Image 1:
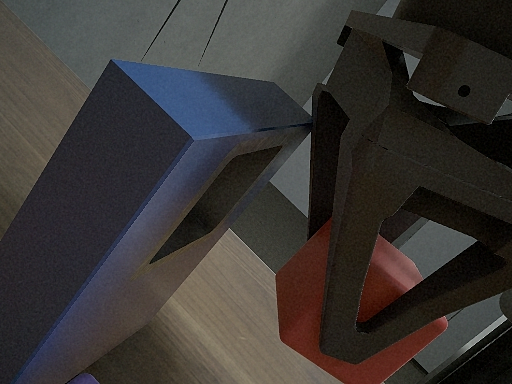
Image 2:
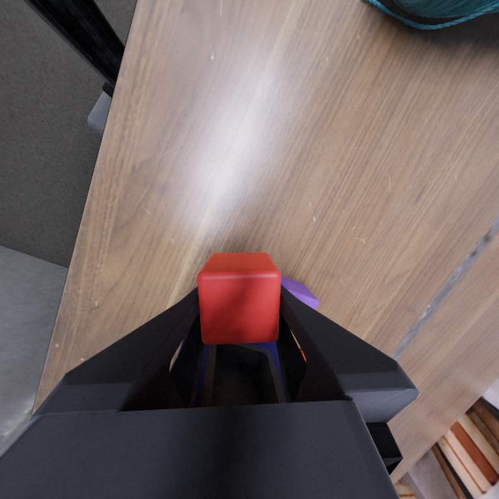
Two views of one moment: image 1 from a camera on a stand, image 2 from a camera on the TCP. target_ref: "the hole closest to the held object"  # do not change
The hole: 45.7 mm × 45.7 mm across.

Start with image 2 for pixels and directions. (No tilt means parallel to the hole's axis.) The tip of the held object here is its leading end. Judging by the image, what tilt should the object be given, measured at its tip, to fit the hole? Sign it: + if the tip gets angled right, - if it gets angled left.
-23°
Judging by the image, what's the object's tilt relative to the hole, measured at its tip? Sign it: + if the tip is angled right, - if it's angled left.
23°
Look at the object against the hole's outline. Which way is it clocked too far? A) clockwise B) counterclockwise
A
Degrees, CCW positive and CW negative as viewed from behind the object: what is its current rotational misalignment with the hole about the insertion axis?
-4°
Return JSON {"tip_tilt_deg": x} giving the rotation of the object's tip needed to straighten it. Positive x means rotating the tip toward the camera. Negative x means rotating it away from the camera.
{"tip_tilt_deg": 9}
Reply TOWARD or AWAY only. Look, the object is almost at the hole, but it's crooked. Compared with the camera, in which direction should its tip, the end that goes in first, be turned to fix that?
TOWARD
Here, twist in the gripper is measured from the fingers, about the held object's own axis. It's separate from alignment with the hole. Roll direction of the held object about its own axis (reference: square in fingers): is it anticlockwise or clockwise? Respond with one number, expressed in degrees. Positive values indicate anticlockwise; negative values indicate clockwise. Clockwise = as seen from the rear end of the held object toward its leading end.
0
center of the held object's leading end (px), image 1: (311, 267)
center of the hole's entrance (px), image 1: (220, 200)
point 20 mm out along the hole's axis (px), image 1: (264, 243)
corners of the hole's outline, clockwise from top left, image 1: (233, 156), (285, 144), (212, 231), (145, 266)
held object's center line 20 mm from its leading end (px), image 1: (351, 296)
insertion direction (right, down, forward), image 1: [-0.71, -0.68, 0.16]
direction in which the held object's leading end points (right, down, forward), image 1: [-0.77, -0.59, -0.25]
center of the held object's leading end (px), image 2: (240, 320)
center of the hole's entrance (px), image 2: (245, 373)
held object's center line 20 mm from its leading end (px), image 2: (240, 293)
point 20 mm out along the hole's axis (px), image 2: (257, 352)
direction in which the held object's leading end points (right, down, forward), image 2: [0.00, 0.97, 0.23]
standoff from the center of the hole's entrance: 36.7 mm
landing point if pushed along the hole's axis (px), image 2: (219, 362)
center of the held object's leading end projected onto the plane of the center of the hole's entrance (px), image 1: (239, 197)
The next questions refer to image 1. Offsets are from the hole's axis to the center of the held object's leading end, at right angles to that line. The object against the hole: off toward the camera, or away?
away
